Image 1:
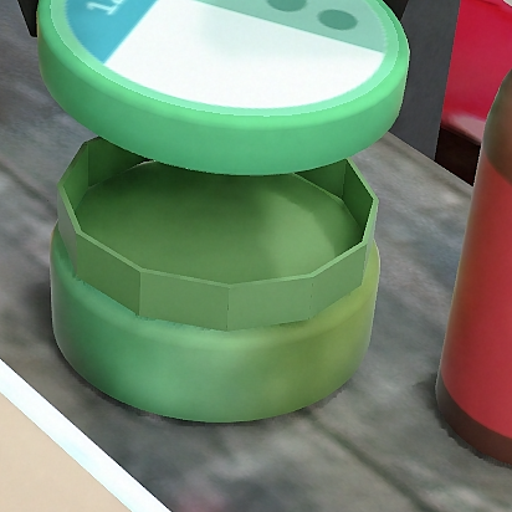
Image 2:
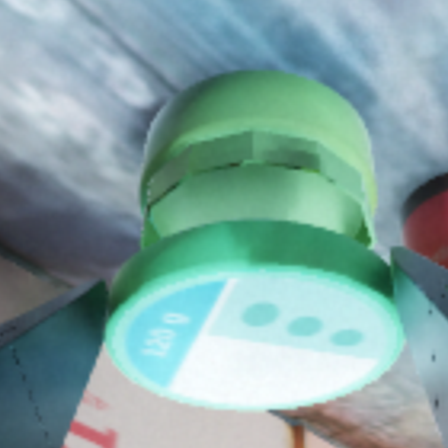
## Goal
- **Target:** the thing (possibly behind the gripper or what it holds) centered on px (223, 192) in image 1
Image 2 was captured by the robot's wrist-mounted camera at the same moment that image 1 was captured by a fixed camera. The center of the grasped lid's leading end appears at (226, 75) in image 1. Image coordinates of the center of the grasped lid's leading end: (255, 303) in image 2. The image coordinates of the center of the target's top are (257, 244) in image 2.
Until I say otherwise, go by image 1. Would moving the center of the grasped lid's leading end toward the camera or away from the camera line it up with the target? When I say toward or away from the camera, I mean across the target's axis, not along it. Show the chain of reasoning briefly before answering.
Image 1: leading end at (226, 75), target at (223, 192)
Image 2: leading end at (255, 303), target at (257, 244)
Let g be the gap along the axis, d the offset away from image 1's camera, and s the offset to the right in image 1
s ≈ -0.8 mm
In image 1 it looks 29.5 mm out along the axis: 0.83 g + 0.55 d = 29.5
In image 2 it looks 18.1 mm out along the axis: 0.78 g - 0.63 d + 0.02 s = 18.1
Solving: g = 30.0 mm, d = 8.4 mm
Answer: Toward

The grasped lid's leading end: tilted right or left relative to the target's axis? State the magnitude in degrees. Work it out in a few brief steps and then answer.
Leading end at (226, 75)
10 mm back along its center line: (229, 40)
If it were straight, that would be at (228, 39)
The difference has a component of 0.7 px right
At about 4.17 px/mm, that's 0.7 / 4.17 = 0.2 mm
Its rear end leans asin(0.2 / 10) = 1° that way, so its leading end points left
Answer: Left, 1 degree

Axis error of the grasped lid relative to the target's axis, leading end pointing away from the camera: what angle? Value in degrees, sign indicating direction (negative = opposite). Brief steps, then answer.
If it were straight, the grasped lid would be seen about 61° from end-on
It's seen about 58° from end-on
Its rear end leans 61 - 58 = 3° toward the camera, so its leading end points away from the camera
Answer: 3
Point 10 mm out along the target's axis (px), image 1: (225, 160)
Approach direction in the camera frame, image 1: [-0.20, 0.76, 0.62]
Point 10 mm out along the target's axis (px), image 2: (257, 267)
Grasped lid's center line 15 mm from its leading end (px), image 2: (255, 347)
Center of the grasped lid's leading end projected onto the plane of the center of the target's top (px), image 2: (256, 228)
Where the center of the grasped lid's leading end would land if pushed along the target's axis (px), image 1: (221, 175)
